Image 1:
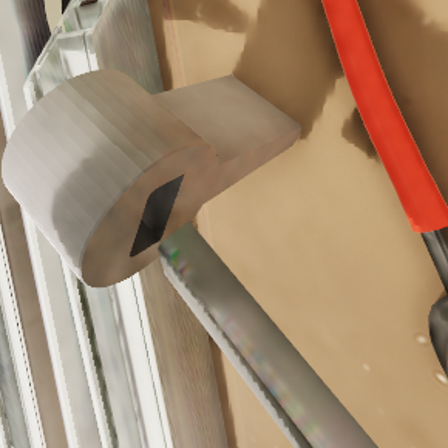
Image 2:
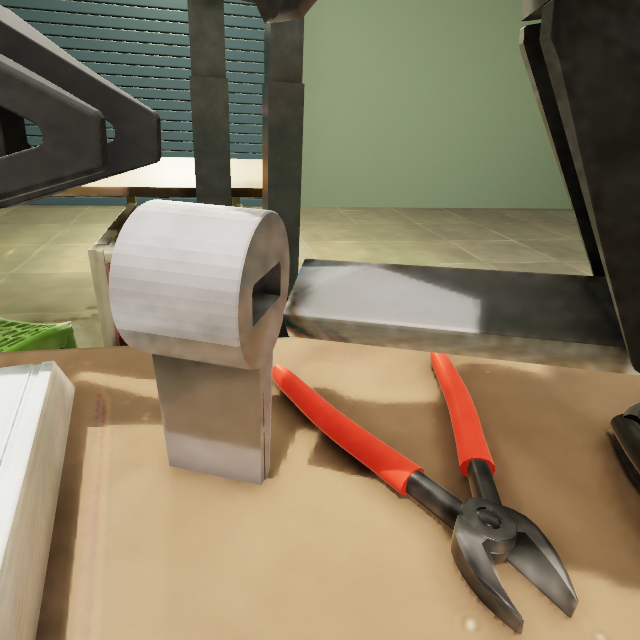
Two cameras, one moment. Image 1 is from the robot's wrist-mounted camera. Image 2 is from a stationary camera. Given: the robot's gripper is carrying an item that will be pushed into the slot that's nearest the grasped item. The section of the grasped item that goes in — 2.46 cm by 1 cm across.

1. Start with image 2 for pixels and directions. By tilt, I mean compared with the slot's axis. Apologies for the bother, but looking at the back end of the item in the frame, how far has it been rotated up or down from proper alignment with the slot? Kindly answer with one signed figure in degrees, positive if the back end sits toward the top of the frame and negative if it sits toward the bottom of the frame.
+2°
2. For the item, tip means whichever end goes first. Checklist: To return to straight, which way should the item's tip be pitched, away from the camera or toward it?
The tip should be pitched 5° toward the camera.
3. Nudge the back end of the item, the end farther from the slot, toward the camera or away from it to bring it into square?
Away from it
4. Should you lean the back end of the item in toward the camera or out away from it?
away
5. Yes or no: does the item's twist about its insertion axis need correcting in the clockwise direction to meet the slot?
Yes
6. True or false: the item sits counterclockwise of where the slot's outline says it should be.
True.
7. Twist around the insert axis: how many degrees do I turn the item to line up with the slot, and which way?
27°, clockwise
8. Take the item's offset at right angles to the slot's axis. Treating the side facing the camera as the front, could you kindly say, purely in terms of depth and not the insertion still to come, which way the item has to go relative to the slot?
Toward the back
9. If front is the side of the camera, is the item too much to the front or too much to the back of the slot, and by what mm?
Too much to the front, 2 mm.
